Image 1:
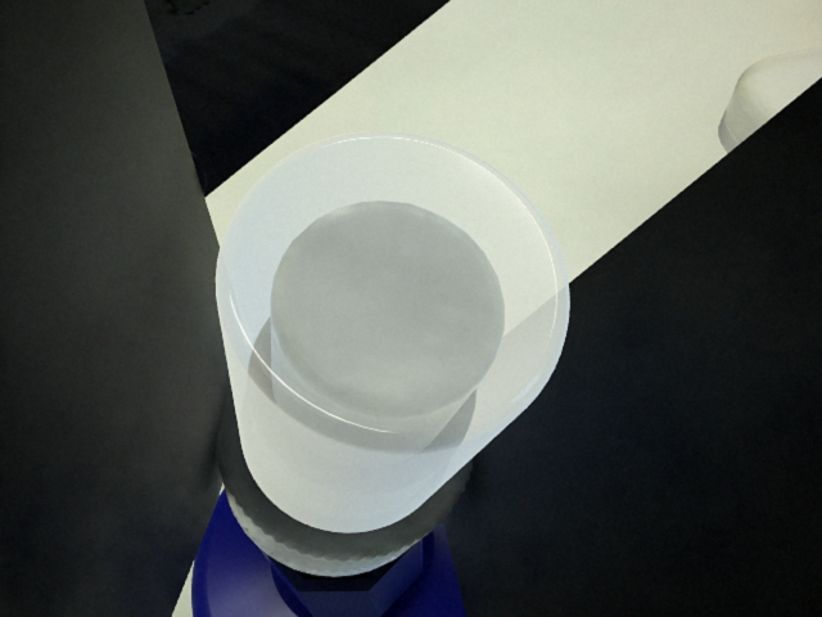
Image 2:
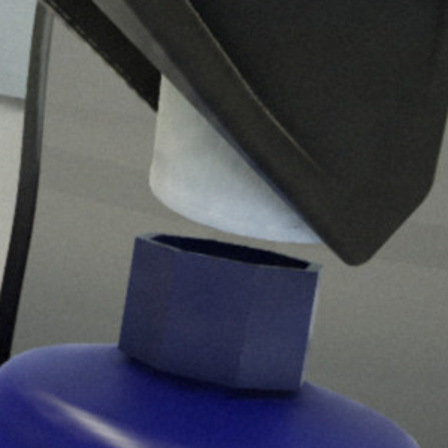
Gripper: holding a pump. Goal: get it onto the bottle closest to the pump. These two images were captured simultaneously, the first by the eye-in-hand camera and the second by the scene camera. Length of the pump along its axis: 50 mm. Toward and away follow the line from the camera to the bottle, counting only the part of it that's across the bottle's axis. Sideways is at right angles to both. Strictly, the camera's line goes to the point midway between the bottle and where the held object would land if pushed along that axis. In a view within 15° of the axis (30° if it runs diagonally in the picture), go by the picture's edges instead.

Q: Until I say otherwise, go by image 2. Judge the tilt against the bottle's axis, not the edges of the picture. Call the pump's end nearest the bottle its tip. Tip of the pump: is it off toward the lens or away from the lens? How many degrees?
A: Away from the lens, 18°
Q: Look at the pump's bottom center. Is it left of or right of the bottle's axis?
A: Right
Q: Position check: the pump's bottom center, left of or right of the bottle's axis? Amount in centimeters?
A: Right, 0.33 cm
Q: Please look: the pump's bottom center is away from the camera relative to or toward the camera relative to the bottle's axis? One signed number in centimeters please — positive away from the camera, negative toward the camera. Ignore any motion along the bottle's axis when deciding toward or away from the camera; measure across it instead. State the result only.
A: 0.18
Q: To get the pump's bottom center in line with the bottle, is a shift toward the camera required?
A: Yes
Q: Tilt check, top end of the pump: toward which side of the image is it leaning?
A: Left
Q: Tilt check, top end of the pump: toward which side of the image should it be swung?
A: Right
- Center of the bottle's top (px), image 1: (338, 508)
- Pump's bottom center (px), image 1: (337, 457)
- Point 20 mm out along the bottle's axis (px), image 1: (313, 437)
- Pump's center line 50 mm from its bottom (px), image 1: (401, 271)
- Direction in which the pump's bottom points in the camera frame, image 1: [-0.17, 0.41, 0.89]
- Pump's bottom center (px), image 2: (268, 194)
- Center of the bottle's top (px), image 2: (229, 251)
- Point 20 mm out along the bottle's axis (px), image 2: (257, 80)
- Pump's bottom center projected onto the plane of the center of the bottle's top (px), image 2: (259, 254)
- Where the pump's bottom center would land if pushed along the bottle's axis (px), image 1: (345, 480)
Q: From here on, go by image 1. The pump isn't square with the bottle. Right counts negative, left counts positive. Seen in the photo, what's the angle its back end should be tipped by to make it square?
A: 8°
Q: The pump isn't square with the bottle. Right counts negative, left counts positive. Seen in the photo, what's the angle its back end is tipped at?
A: -8°
